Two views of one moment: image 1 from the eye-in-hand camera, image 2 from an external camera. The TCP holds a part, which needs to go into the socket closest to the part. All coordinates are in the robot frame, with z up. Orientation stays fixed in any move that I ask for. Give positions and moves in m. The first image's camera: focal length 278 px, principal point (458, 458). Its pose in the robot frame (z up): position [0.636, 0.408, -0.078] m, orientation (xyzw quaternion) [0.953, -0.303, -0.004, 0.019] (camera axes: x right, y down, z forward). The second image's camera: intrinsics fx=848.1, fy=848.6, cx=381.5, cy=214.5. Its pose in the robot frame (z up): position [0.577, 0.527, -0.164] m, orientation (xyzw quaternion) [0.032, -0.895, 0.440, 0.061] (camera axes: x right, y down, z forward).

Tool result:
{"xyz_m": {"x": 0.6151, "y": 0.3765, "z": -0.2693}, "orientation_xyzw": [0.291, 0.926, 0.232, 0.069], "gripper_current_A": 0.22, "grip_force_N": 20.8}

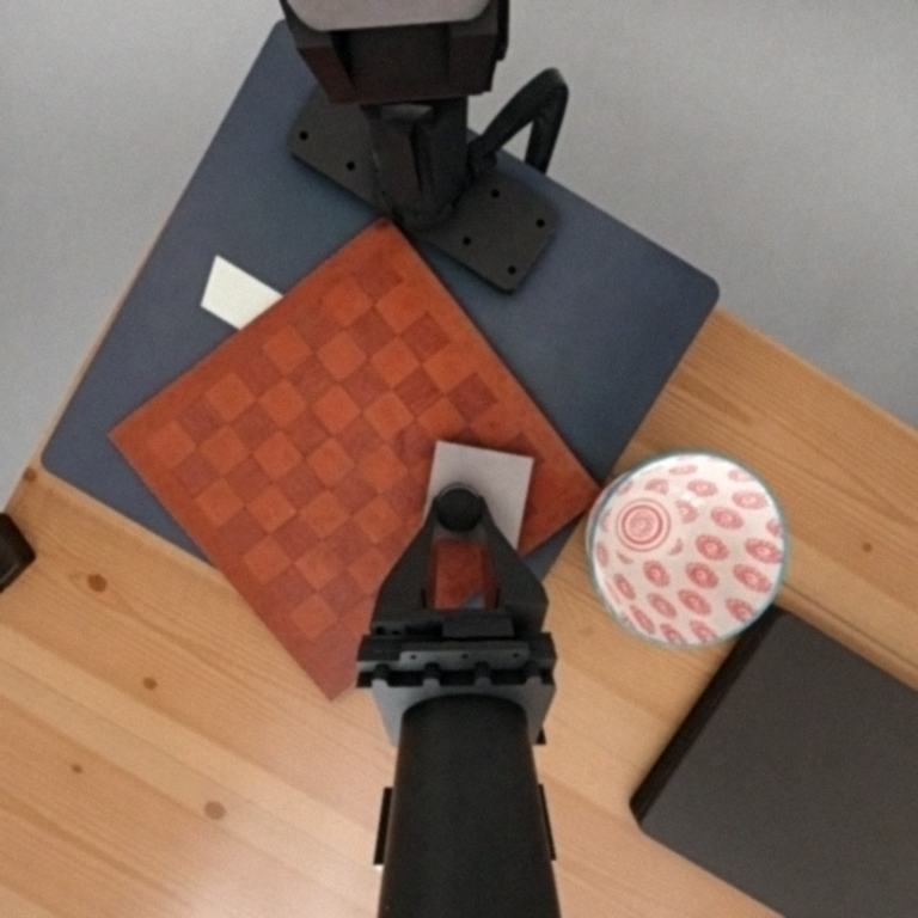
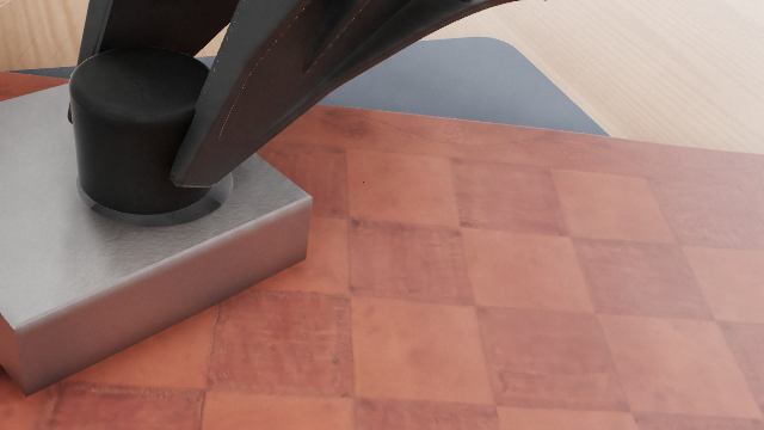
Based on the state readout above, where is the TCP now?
{"x": 0.6151, "y": 0.3765, "z": -0.2693}
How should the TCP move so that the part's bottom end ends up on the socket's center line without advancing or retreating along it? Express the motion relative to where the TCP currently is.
{"x": -0.0014, "y": -0.0014, "z": 0.0000}
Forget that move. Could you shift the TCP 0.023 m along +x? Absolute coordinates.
{"x": 0.6381, "y": 0.3765, "z": -0.2693}
